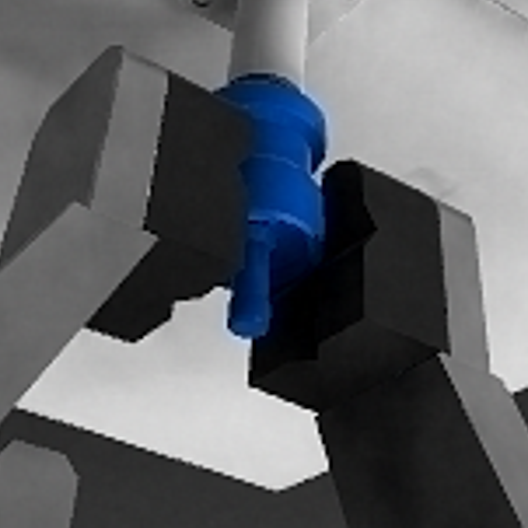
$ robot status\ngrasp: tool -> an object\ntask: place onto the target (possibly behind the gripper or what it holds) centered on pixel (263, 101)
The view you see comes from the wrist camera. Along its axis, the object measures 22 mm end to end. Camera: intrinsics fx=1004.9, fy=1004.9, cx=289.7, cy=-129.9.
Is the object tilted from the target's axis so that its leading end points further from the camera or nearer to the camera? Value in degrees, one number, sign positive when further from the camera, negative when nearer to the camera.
4
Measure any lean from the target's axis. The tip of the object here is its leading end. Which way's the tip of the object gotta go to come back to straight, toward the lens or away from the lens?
Toward
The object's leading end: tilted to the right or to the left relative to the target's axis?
Left
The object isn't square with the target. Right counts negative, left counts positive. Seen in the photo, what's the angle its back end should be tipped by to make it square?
3°
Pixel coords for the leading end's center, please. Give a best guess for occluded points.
[256, 125]
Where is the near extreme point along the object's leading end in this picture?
[261, 78]
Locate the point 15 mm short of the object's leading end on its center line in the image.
[251, 255]
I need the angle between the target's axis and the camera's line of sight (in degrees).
54
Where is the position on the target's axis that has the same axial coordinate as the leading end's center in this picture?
[260, 126]
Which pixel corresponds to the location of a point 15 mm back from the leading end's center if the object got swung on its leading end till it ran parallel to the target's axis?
[242, 261]
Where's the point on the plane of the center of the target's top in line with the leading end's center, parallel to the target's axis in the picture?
[259, 100]
